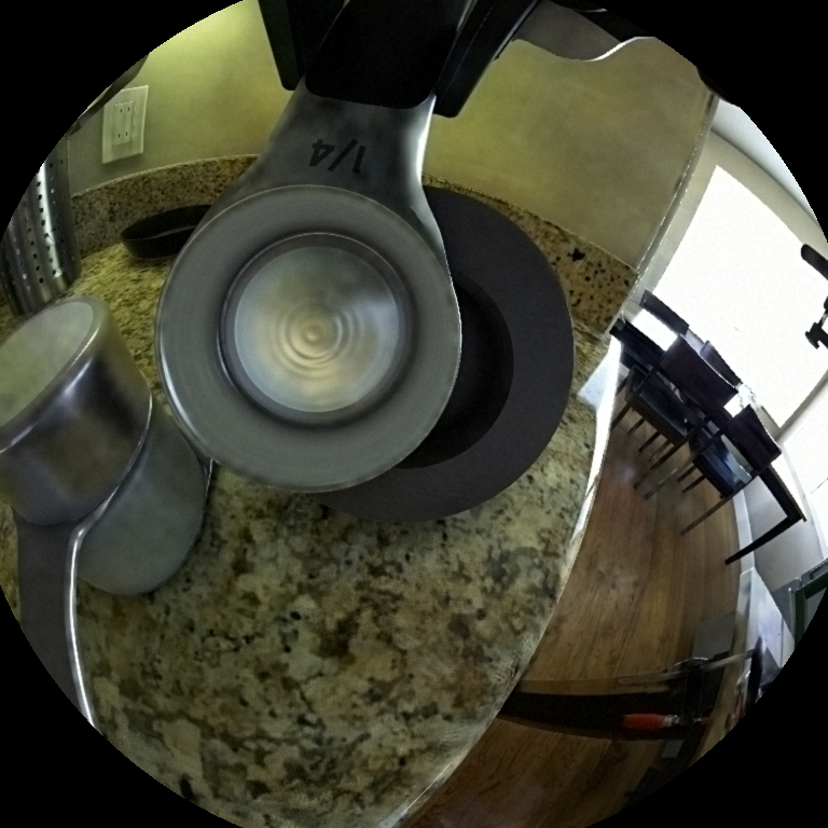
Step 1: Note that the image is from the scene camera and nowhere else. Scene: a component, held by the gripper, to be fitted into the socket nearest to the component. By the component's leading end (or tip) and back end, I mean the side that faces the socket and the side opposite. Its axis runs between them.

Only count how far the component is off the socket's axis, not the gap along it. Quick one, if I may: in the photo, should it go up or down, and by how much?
Down, 12.4 mm
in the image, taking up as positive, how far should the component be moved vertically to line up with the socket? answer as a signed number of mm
-12.4 mm
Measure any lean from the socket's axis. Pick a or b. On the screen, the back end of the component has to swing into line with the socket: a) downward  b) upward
b
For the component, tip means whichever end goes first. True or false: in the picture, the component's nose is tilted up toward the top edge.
True
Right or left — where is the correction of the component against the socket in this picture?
Right
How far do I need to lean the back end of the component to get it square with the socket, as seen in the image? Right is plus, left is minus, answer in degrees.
-5°
